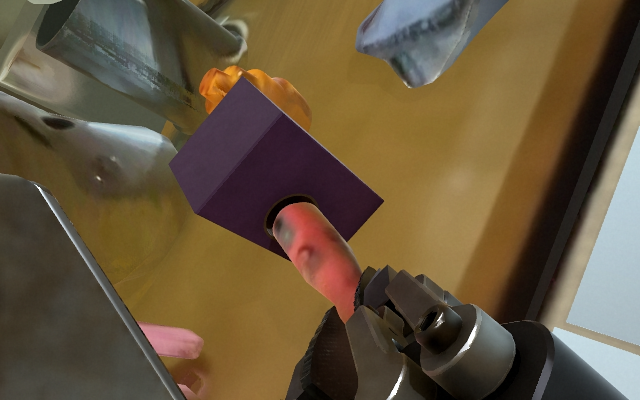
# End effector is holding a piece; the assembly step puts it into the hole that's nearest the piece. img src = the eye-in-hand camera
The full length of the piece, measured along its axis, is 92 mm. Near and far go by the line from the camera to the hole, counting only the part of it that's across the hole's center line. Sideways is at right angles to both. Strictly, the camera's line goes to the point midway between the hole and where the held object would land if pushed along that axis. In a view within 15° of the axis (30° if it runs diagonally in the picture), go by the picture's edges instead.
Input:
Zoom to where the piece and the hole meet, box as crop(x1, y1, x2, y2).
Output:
crop(230, 100, 410, 280)
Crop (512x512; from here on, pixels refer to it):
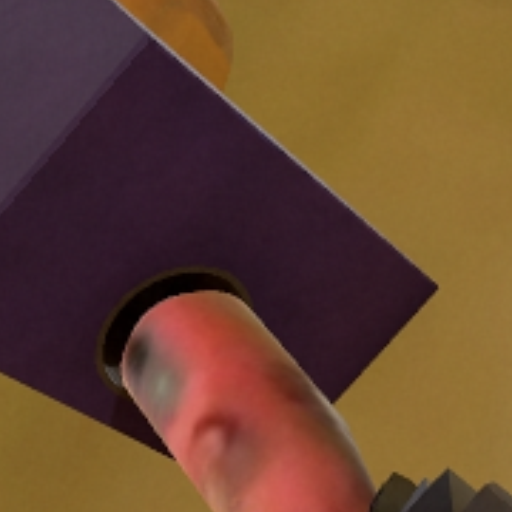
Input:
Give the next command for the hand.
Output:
Shift the piece 4 mm further from the camera. Then push it straight in.
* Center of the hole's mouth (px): (177, 335)
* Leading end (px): (177, 333)
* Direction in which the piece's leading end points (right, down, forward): [-0.48, -0.55, 0.69]
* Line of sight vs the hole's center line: 46 degrees
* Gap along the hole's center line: 3 mm
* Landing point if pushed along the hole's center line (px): (168, 321)
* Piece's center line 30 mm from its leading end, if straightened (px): (274, 455)
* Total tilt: 1 degree
